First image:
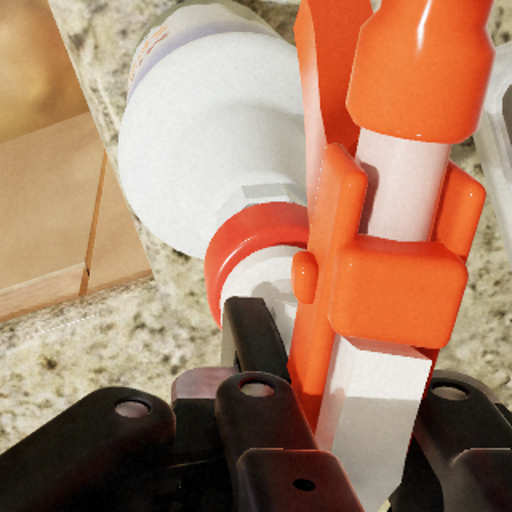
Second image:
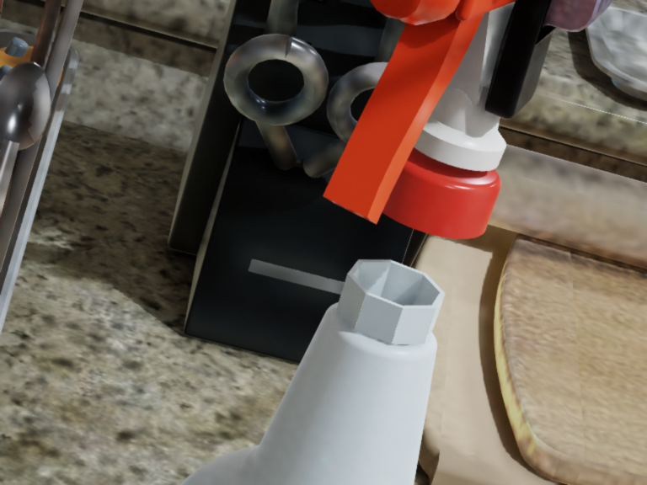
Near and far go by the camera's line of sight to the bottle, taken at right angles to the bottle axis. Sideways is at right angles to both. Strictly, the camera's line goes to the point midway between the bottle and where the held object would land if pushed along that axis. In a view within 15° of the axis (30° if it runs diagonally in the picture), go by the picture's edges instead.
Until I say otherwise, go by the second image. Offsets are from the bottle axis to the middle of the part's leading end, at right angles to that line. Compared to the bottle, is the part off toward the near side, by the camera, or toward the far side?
Toward the near side, 4.5 mm.

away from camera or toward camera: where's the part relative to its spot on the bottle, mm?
toward camera, 4.5 mm

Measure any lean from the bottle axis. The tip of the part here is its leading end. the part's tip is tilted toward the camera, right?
yes

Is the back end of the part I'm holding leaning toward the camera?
No.

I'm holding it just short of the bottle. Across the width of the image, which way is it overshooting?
To the right.

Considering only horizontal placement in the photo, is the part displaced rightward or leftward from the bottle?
It's displaced rightward.

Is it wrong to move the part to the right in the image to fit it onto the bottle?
Yes
